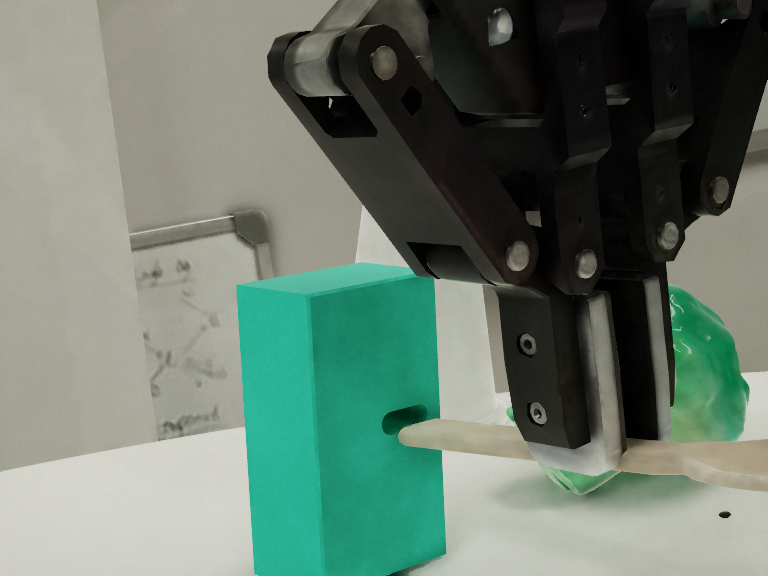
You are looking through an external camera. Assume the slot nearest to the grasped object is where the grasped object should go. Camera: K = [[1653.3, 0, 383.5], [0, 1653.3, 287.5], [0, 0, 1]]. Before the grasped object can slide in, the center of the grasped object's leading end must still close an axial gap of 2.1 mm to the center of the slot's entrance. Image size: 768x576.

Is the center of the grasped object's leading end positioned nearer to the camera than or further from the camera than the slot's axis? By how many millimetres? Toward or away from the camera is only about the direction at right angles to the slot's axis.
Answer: 3.2 mm further

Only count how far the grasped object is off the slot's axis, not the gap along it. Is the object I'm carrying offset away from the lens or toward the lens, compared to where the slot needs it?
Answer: It's offset away from the lens.

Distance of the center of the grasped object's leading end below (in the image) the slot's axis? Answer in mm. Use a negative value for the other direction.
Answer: 2.1

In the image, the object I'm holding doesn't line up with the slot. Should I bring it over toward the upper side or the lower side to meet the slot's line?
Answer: upper

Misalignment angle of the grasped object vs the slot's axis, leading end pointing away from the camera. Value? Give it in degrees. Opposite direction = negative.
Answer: 4

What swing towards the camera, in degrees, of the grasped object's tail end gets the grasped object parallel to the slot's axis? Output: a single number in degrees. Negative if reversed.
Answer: -4

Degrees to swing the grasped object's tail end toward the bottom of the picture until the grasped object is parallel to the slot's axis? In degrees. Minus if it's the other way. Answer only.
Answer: 5

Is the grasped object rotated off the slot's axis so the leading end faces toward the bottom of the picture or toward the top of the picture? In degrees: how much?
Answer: 5° down

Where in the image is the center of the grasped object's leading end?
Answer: [418, 431]

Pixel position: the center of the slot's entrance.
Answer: [405, 419]

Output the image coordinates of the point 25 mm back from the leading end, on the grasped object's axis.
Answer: [493, 438]

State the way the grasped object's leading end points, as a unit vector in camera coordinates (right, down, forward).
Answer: [-0.65, 0.00, 0.76]

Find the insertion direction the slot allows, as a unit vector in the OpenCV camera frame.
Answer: [-0.68, -0.09, 0.73]

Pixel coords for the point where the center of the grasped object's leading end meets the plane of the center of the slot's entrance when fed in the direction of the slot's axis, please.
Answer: [412, 430]

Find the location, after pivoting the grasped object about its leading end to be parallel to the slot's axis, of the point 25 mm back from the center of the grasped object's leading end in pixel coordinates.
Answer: [497, 448]
